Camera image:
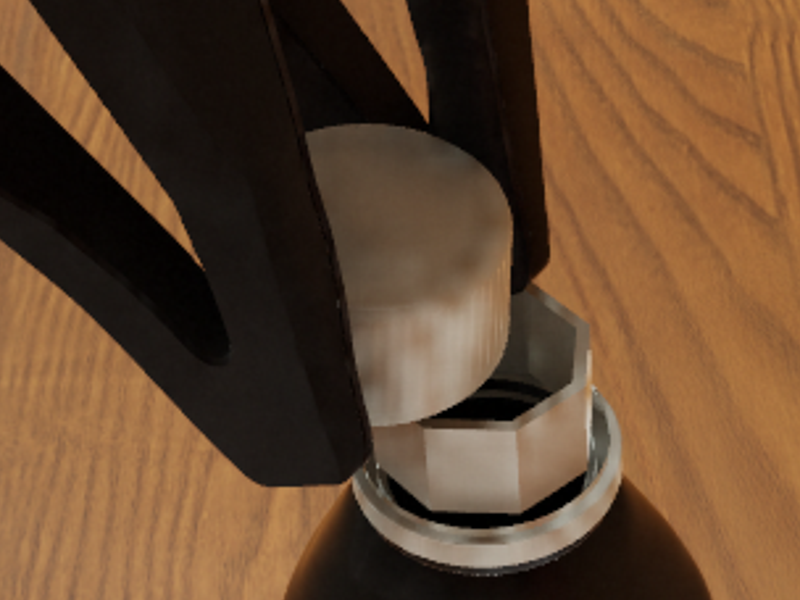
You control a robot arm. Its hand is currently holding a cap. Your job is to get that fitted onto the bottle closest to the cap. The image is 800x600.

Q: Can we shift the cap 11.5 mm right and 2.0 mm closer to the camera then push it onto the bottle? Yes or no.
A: No. Swing the cap's back end 4.9 degrees left and 2.9 degrees farther from the camera, pivoting on its lower end. Then make that move, and slide it straight on.
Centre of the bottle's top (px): (479, 352)
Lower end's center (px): (366, 322)
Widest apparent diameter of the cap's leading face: 285 px
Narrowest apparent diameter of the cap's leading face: 201 px
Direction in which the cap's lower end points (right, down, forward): [-0.02, 0.70, 0.71]
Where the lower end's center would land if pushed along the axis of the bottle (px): (369, 349)
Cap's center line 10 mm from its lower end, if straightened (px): (358, 250)
